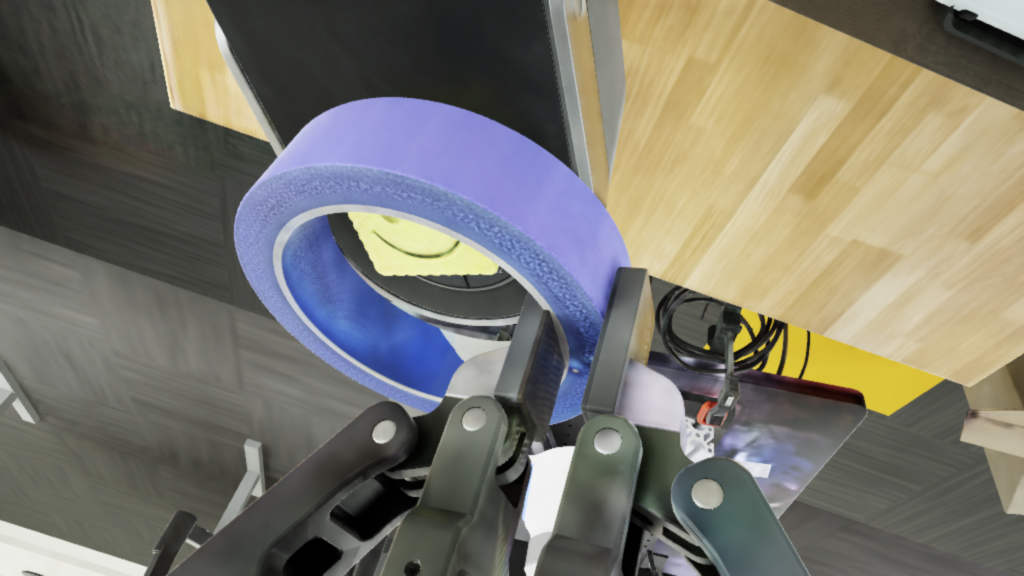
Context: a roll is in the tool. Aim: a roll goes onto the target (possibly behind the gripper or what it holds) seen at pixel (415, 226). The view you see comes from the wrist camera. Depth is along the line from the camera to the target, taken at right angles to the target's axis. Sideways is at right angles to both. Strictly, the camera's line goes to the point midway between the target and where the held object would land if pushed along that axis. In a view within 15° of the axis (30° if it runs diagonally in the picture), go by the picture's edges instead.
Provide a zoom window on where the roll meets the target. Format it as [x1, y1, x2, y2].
[130, 0, 680, 550]
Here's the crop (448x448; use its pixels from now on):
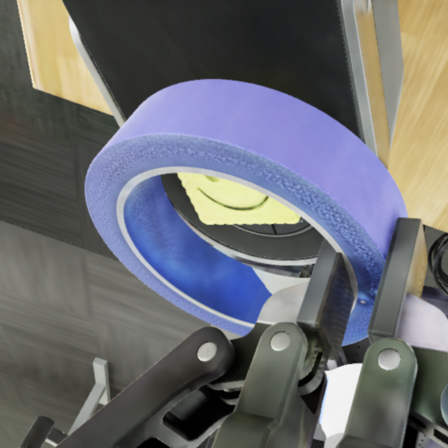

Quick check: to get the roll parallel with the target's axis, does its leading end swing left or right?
Left

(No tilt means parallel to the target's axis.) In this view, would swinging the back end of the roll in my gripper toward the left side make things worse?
Yes

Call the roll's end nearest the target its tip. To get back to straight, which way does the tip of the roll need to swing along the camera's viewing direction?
Away from the camera

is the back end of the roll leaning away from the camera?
yes

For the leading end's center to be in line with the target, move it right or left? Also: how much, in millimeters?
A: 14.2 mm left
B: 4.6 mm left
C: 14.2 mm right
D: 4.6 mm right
A

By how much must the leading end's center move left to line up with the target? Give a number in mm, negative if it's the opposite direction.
+14.2

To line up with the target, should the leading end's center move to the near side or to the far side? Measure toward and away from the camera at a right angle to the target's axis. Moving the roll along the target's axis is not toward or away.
Far side

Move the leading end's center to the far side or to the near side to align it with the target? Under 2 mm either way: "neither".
Far side
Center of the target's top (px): (232, 184)
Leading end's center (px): (262, 209)
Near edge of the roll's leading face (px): (315, 106)
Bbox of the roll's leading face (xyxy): [125, 78, 409, 297]
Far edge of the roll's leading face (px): (229, 274)
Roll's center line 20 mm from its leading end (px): (239, 253)
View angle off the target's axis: 46°
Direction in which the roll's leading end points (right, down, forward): [0.30, -0.74, 0.60]
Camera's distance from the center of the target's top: 22.5 cm

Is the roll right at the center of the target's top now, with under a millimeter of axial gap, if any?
No
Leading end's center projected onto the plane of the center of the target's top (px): (287, 147)
